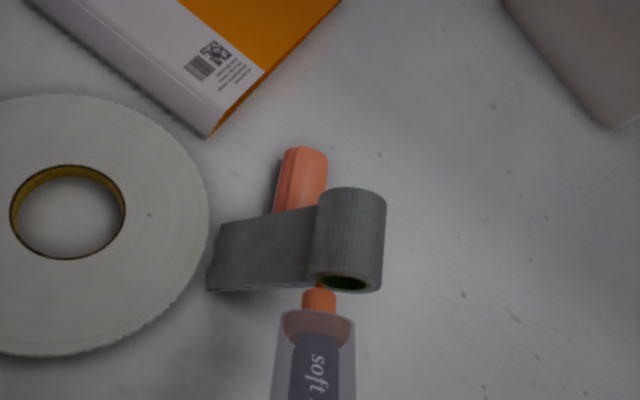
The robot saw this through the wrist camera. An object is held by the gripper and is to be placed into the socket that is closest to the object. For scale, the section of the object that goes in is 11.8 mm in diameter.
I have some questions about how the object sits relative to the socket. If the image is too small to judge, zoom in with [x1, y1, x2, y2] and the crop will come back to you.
[250, 230, 420, 400]
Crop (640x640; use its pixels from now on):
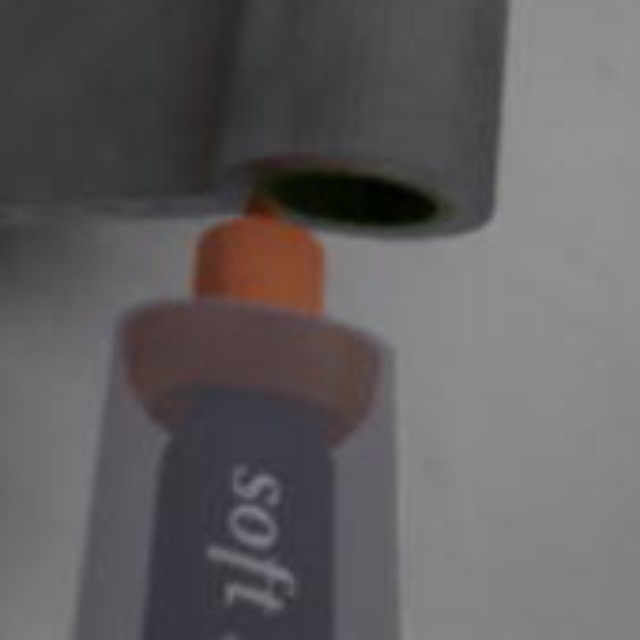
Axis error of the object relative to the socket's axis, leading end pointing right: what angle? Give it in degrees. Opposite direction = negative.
-4.2
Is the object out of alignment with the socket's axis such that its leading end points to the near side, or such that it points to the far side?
far side
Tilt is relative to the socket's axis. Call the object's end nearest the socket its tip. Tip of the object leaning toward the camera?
No
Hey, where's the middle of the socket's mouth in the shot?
(352, 200)
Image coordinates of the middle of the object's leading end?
(263, 197)
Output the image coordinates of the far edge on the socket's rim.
(347, 223)
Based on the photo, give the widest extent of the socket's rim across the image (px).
172 px
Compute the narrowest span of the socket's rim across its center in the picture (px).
48 px
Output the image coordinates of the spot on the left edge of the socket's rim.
(266, 189)
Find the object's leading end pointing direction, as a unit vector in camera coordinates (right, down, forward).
[0.04, -0.65, 0.76]
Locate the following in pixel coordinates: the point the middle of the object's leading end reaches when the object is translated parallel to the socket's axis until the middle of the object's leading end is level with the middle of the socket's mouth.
(264, 190)
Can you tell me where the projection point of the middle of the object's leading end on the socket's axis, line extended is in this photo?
(351, 207)
